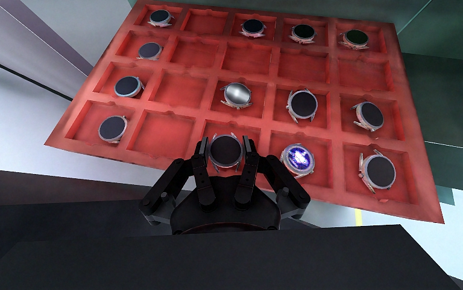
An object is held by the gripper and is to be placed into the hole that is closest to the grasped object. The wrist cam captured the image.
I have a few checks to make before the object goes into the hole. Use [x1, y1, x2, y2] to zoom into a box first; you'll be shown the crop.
[150, 80, 280, 210]
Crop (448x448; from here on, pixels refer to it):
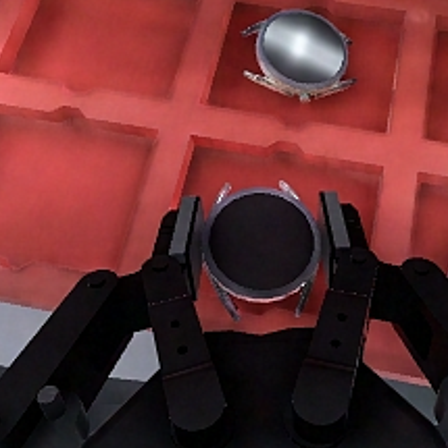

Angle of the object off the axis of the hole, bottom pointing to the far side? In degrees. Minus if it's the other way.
-3

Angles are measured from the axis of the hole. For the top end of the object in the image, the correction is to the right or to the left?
left

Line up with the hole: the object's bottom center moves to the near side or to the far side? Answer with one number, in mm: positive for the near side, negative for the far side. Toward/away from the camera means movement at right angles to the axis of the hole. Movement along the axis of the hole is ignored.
-16

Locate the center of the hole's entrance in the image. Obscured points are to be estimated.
(270, 222)

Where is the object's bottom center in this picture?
(260, 249)

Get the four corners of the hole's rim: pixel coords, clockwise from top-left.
(192, 125), (386, 157), (361, 334), (144, 292)

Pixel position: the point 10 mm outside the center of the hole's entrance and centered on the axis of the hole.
(269, 214)

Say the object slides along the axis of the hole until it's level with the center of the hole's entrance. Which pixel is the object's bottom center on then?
(262, 258)
